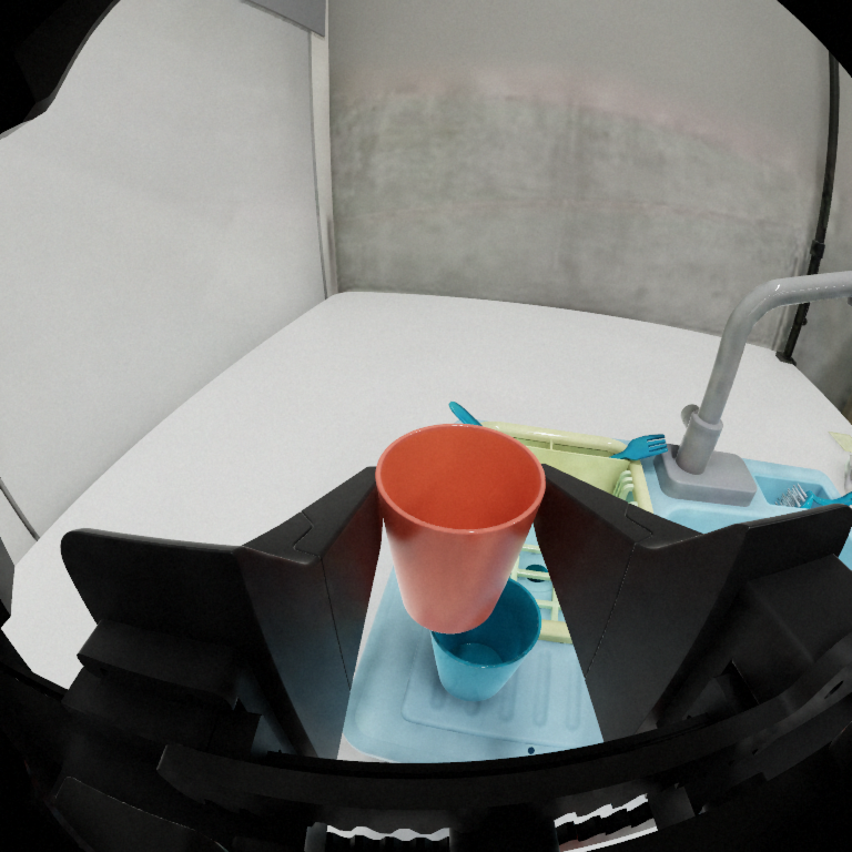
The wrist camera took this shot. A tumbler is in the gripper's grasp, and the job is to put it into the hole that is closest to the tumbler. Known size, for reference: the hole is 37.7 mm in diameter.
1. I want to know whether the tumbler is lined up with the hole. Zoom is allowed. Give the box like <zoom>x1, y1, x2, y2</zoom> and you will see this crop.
<zoom>260, 420, 570, 730</zoom>
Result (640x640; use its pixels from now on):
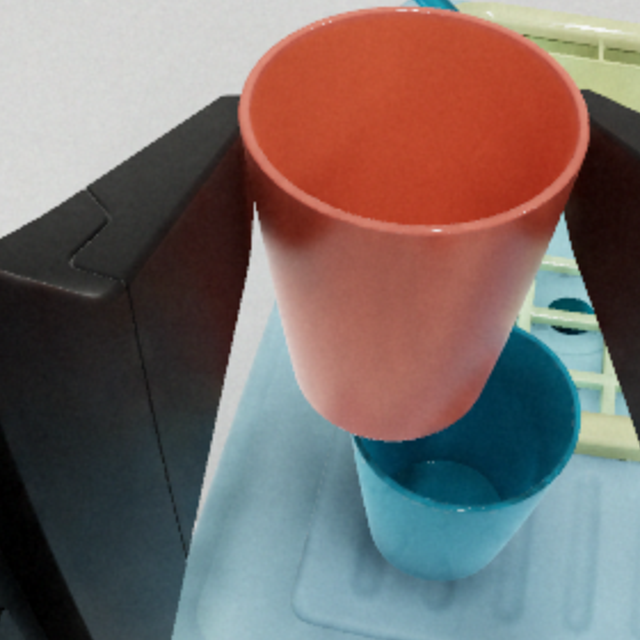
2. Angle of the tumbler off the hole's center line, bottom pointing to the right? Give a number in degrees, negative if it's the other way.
-1
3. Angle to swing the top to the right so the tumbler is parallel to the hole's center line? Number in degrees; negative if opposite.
-1
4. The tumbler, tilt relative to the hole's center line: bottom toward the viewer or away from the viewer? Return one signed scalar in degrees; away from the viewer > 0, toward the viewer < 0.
-1
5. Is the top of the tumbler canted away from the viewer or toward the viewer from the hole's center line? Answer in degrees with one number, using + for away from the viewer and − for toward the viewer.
1
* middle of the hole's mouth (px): [466, 406]
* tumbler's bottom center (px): [390, 359]
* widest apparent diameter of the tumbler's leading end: 195 px
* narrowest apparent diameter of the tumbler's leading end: 158 px
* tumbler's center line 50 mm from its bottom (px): [414, 121]
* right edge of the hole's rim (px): [575, 416]
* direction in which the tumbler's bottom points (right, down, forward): [-0.02, 0.84, 0.55]
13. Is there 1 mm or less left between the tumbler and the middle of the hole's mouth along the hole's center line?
no
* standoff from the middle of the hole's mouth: 15.9 mm
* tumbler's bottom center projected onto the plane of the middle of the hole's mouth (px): [386, 407]
